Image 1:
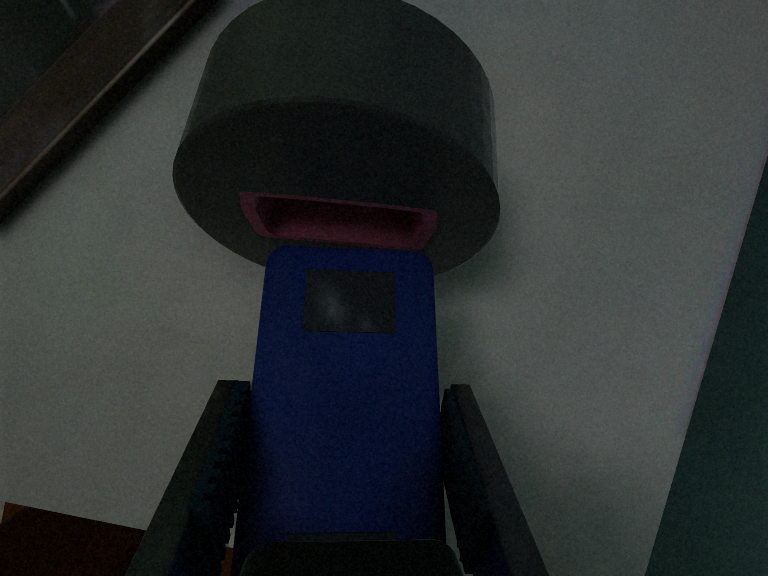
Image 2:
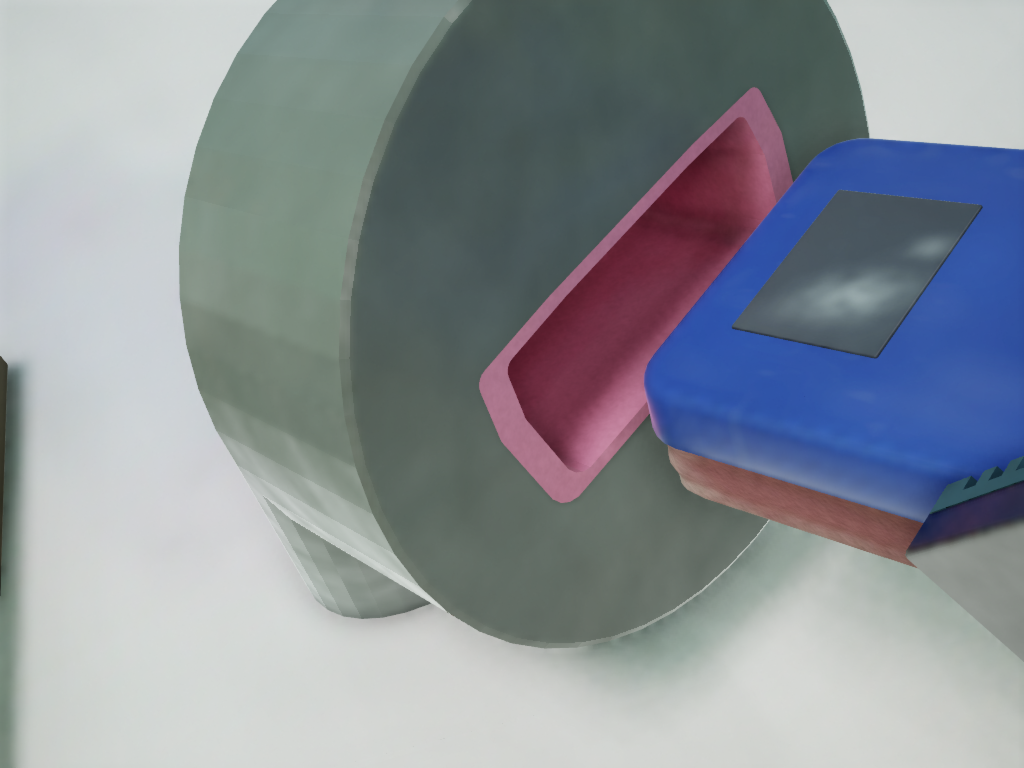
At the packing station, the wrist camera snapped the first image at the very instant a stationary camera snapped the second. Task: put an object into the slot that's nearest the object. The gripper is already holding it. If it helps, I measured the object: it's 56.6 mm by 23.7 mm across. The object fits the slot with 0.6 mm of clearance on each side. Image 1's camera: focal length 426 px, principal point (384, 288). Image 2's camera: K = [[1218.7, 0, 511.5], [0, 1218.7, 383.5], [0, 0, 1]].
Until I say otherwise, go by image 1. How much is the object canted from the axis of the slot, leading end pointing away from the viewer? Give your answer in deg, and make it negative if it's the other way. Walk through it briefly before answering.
If it were straight, the object would be seen about 63° from end-on
It's seen about 64° from end-on
Its rear end leans 64 - 63 = 1° away from the viewer, so its leading end points toward the viewer
=> -1

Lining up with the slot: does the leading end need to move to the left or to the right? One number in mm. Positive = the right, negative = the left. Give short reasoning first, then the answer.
Leading end at (351, 258), slot at (339, 223)
Gap along the axis ≈ 10.8 mm
Pushed straight in, it lands at (353, 232)
Its miss has a component of 14.9 px to the right
Scale that way ≈ 2.81 px/mm
Offset = 14.9 / 2.81 = 5.3 mm
=> -5.3

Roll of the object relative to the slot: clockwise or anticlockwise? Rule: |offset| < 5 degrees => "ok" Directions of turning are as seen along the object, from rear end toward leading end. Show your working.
Across its leading end, its midline runs from (278, 255) to (421, 261)
Matched to the slot, that would run from (278, 255) to (421, 260)
So it's rolled about 1° clockwise
=> ok

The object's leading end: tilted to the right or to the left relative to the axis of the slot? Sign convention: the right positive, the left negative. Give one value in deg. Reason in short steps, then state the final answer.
Leading end at (351, 258)
50 mm back along its center line: (346, 404)
If it were straight, that would be at (335, 402)
The difference has a component of 11.1 px to the right
At about 3.25 px/mm, that's 11.1 / 3.25 = 3.4 mm
Its rear end leans asin(3.4 / 50) = 4° that way, so its leading end points to the left
=> -4

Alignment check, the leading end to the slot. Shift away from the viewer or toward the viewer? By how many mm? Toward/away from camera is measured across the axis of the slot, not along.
Toward, 4.5 mm
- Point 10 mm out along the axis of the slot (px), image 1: (336, 248)
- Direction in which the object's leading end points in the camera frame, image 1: [0.00, -0.93, 0.37]
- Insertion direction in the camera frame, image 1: [0.07, -0.91, 0.40]
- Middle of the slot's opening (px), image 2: (659, 294)
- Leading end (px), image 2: (747, 309)
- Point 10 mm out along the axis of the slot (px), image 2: (712, 307)
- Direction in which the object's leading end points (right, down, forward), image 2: [-0.70, -0.20, 0.68]
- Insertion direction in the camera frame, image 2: [-0.65, -0.23, 0.72]
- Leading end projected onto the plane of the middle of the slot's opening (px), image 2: (690, 295)
